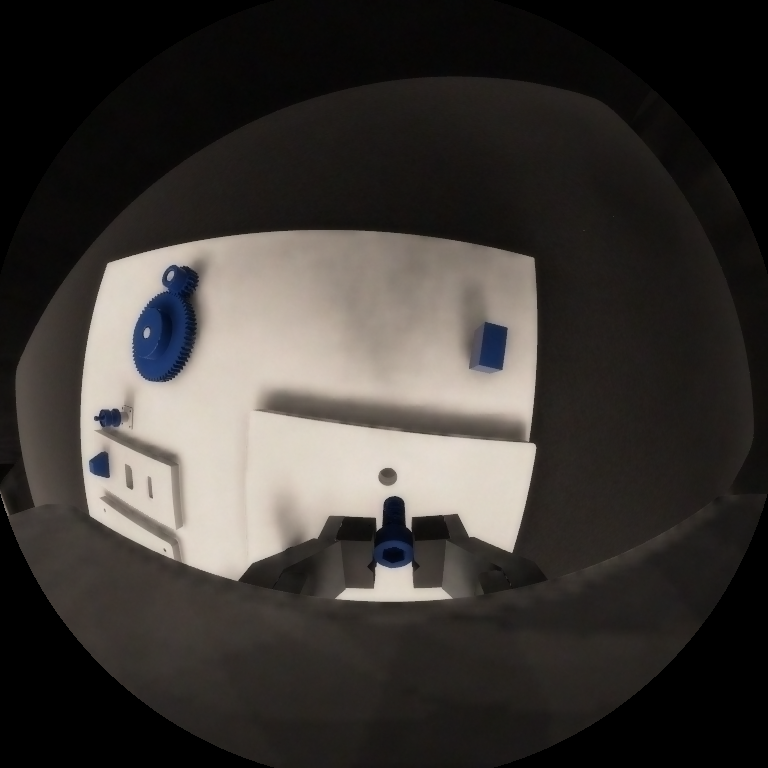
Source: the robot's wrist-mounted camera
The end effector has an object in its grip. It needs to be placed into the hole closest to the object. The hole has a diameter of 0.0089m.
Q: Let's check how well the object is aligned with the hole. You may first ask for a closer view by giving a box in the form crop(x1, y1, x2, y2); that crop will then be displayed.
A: crop(320, 420, 450, 550)
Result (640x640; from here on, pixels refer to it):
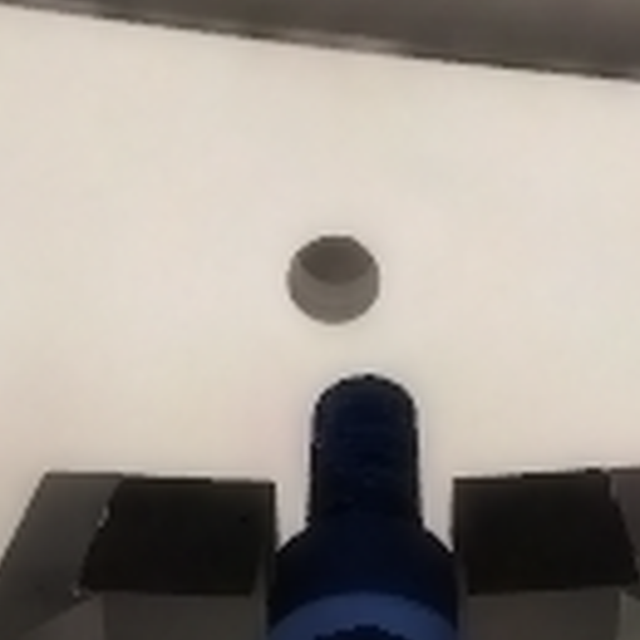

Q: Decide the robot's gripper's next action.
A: Tilt the object's tail end 13° toward the viewer, pivoting on its leading end. Move the object 3 mm to the left and 3 mm toward the viewer. Then guide it straight in.
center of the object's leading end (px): (364, 412)
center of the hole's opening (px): (333, 280)
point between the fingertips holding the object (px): (364, 557)
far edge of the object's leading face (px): (362, 453)
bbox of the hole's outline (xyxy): [287, 236, 379, 322]
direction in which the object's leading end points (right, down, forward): [0.03, -0.17, 0.99]
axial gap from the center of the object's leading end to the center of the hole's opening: 29 mm
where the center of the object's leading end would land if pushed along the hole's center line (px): (365, 305)
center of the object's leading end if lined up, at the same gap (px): (324, 381)
